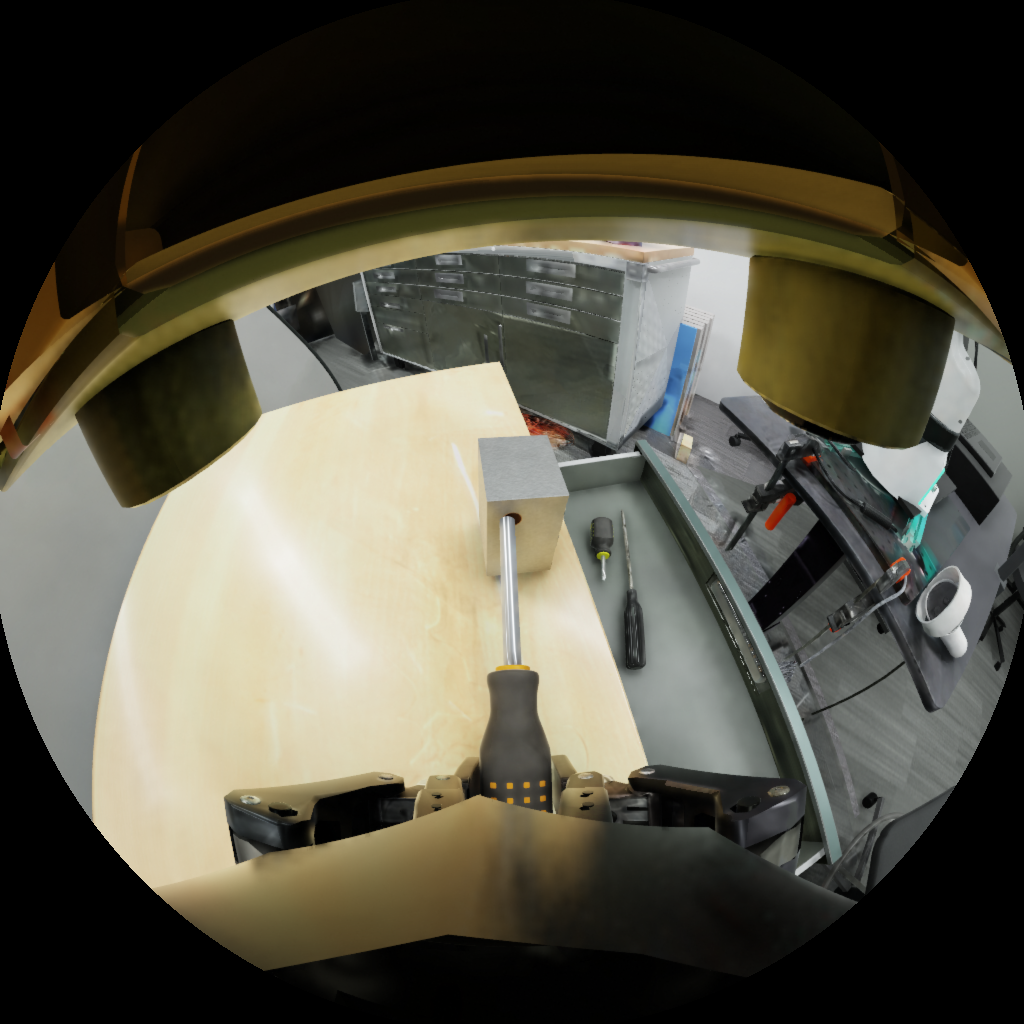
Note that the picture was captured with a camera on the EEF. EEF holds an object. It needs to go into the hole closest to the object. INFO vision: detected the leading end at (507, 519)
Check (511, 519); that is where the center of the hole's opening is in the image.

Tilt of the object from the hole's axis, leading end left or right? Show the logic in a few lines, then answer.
Leading end at (507, 519)
50 mm back along its center line: (510, 614)
If it were straight, that would be at (523, 607)
The difference has a component of 15.1 px left
At about 2.27 px/mm, that's 15.1 / 2.27 = 6.7 mm
Its tail end leans asin(6.7 / 50) = 8° that way, so its leading end points right
=> Right

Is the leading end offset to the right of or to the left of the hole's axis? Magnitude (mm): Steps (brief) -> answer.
Leading end at (507, 519), hole at (511, 519)
Gap along the axis ≈ 2.4 mm
Pushed straight in, it lands at (506, 516)
Its miss has a component of 4.6 px left
Scale that way ≈ 1.92 px/mm
Offset = 4.6 / 1.92 = 2.4 mm
=> Left, 2.4 mm

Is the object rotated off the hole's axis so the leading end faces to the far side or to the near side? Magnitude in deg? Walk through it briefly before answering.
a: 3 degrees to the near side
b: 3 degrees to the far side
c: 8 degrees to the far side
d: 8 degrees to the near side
If it were straight, the object would be seen about 50° from end-on
It's seen about 58° from end-on
Its tail end leans 58 - 50 = 8° to the far side, so its leading end points to the near side
=> d

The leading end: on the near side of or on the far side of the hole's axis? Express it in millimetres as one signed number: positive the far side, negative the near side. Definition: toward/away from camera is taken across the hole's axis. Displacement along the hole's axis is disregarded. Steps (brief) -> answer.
Leading end at (507, 519), hole at (511, 519)
Gap along the axis ≈ 2.4 mm
Pushed straight in, it lands at (506, 516)
Its miss has a component of 4.4 px to the near side
Scale that way ≈ 1.23 px/mm
Offset = 4.4 / 1.23 = 3.6 mm
=> -3.6
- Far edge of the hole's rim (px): (512, 525)
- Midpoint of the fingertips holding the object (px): (516, 779)
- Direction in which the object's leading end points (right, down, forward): [-0.03, -0.84, 0.54]
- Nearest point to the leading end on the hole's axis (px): (512, 523)
